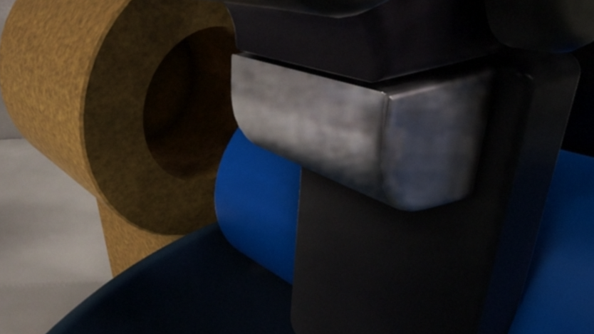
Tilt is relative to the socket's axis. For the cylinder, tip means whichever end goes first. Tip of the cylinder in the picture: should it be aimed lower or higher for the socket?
higher
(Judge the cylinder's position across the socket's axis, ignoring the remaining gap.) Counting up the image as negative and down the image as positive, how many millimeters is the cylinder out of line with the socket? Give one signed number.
+5.9 mm
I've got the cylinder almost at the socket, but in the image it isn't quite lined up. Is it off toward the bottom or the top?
bottom
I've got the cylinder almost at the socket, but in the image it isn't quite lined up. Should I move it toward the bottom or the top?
top
